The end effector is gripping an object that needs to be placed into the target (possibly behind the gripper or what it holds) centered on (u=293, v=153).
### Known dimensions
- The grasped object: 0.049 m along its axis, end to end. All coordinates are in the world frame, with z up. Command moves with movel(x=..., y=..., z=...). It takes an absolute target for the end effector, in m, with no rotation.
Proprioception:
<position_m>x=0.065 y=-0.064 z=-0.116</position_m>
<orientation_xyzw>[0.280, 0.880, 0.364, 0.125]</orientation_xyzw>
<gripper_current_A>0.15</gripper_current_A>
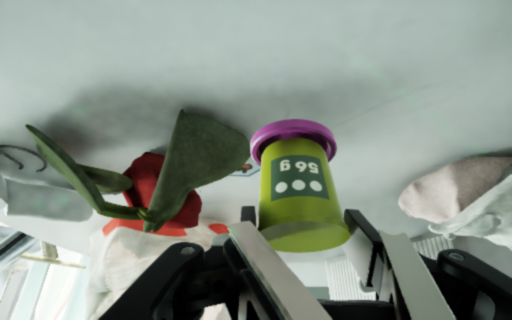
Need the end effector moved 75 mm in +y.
movel(x=0.065, y=0.011, z=-0.116)
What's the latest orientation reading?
[0.280, 0.880, 0.364, 0.125]
